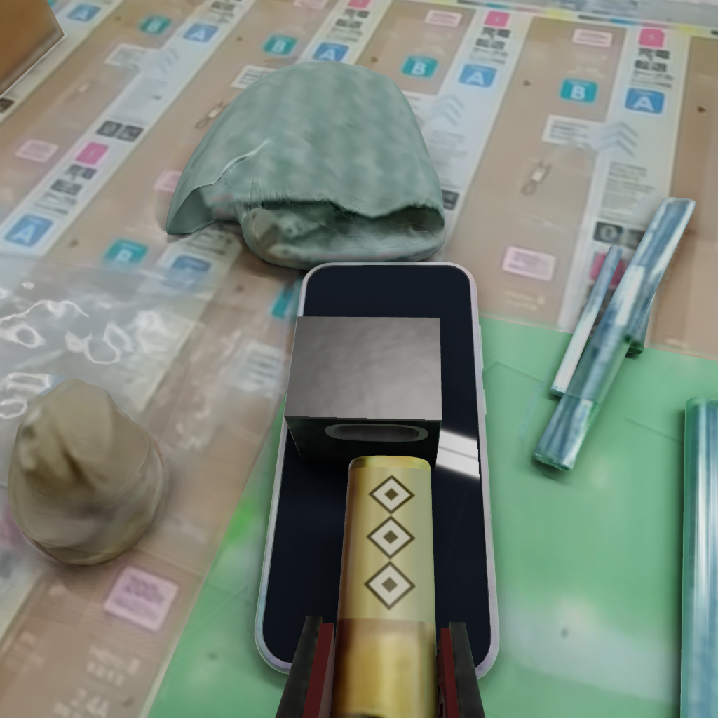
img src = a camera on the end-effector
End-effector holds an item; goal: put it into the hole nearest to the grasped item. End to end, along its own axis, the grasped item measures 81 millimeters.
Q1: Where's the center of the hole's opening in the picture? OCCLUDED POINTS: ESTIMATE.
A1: [376, 432]
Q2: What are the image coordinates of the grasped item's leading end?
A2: [389, 462]
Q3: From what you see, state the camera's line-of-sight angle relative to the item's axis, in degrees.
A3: 58
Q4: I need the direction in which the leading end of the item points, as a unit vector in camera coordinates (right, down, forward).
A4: [0.06, -0.74, 0.67]
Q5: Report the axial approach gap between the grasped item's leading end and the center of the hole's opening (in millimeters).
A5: 12
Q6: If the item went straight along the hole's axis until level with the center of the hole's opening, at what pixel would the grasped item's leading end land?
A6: [390, 425]
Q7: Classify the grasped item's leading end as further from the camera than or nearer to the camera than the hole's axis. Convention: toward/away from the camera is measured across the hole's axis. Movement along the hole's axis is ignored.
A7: nearer
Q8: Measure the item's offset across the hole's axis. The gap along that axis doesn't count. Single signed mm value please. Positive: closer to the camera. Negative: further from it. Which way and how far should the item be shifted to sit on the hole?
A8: -6
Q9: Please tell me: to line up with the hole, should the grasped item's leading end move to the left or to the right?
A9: left
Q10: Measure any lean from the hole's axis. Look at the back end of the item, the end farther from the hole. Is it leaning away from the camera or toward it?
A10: Toward it
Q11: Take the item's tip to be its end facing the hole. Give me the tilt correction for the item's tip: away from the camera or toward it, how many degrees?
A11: Toward the camera, 11°
